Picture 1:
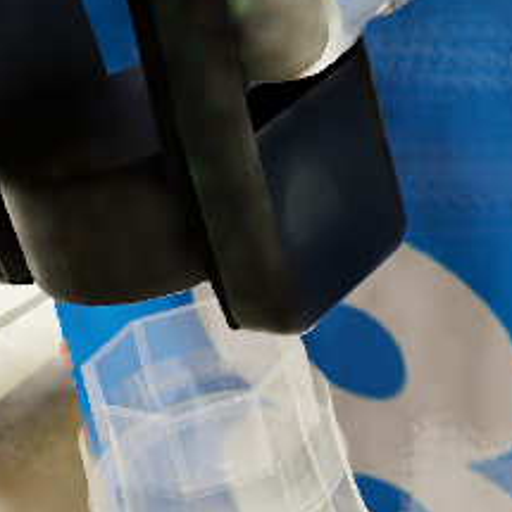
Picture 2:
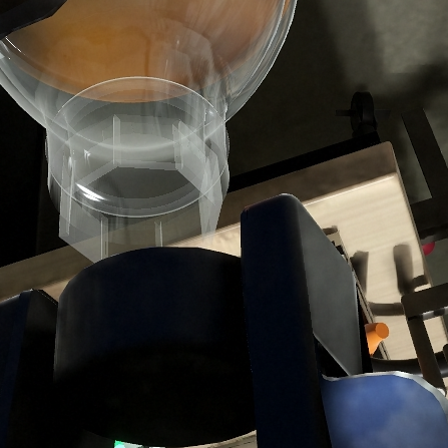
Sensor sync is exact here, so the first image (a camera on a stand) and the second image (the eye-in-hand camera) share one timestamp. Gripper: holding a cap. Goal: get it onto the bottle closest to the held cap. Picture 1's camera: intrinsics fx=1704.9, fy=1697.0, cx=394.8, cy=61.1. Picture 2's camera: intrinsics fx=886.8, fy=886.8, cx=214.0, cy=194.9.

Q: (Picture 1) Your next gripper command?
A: Swing the cap's back end 7° right and 2° to the near side, pivoting on its leading end. Move the cap 1.5 mm left and 3.6 mm to the far side. Then guide it straight on.
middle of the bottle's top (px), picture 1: (191, 355)
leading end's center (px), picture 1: (176, 225)
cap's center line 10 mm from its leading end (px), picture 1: (144, 139)
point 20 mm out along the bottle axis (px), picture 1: (153, 191)
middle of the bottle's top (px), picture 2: (139, 219)
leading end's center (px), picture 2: (173, 310)
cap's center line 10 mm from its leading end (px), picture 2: (173, 379)
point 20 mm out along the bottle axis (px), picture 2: (144, 331)
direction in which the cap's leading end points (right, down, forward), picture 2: [-0.03, -0.78, 0.62]
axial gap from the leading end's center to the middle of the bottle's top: 17.4 mm
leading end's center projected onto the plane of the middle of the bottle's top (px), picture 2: (165, 214)
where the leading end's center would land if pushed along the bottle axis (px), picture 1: (209, 369)
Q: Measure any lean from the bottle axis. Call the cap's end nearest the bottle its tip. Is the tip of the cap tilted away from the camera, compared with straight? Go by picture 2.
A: No
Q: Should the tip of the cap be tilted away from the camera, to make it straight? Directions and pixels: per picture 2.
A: Yes
